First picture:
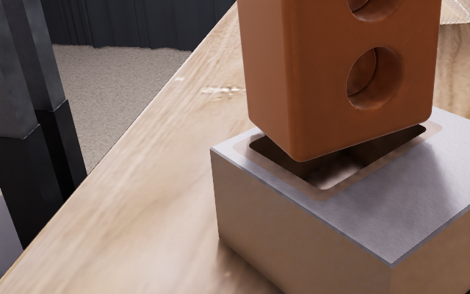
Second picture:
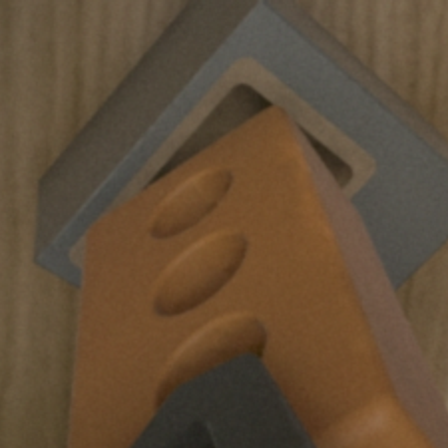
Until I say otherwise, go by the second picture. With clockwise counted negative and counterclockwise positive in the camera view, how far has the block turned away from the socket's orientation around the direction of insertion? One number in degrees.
-14.7°

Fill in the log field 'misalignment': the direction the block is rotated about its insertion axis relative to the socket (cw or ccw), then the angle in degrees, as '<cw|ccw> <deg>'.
cw 14.7

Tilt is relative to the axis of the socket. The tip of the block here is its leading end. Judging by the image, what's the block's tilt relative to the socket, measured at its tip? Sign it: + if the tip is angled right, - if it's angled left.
2.3°

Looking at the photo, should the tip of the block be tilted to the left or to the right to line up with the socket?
To the left.

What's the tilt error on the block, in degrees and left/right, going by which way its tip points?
2.3° right

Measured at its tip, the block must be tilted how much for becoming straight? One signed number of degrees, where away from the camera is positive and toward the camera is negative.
-2.7°

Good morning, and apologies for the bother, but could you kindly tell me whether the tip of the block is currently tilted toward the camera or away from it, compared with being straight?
Away
